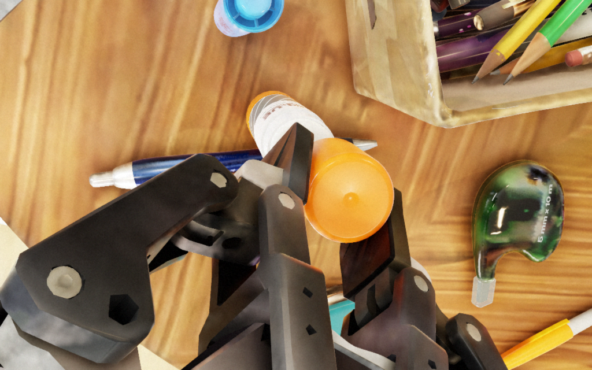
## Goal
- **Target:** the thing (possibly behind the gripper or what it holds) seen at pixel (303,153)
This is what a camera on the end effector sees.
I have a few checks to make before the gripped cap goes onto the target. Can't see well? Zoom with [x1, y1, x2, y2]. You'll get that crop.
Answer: [240, 90, 400, 250]
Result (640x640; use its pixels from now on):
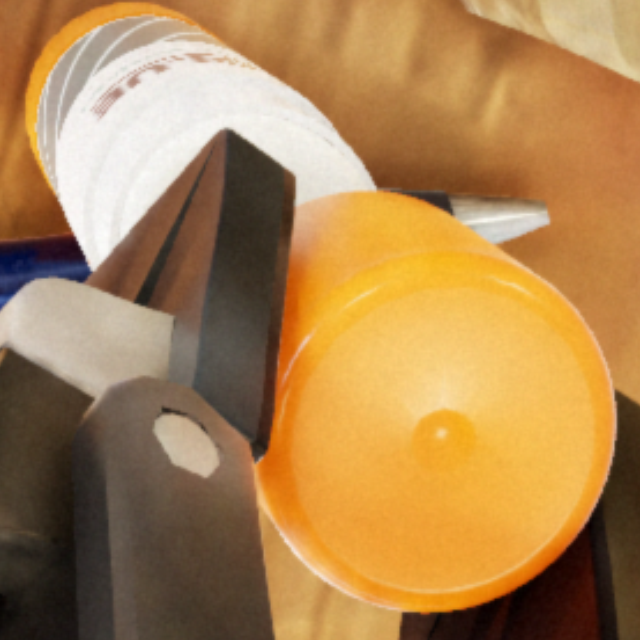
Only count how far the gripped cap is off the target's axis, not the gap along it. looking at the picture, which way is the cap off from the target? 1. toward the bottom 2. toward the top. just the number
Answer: 1
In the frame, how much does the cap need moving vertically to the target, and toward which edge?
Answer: 6.5 mm, toward the top edge
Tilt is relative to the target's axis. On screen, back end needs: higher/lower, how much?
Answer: Higher, 2°
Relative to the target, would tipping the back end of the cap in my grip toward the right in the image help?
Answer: No
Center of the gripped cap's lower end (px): (359, 355)
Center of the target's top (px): (252, 252)
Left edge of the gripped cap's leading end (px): (192, 363)
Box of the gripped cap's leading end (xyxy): [196, 190, 517, 514]
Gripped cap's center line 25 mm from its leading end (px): (449, 445)
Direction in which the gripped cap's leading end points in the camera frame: [-0.21, -0.27, 0.94]
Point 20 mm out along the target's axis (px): (294, 301)
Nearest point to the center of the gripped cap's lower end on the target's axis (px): (276, 279)
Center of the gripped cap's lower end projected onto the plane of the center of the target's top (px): (331, 323)
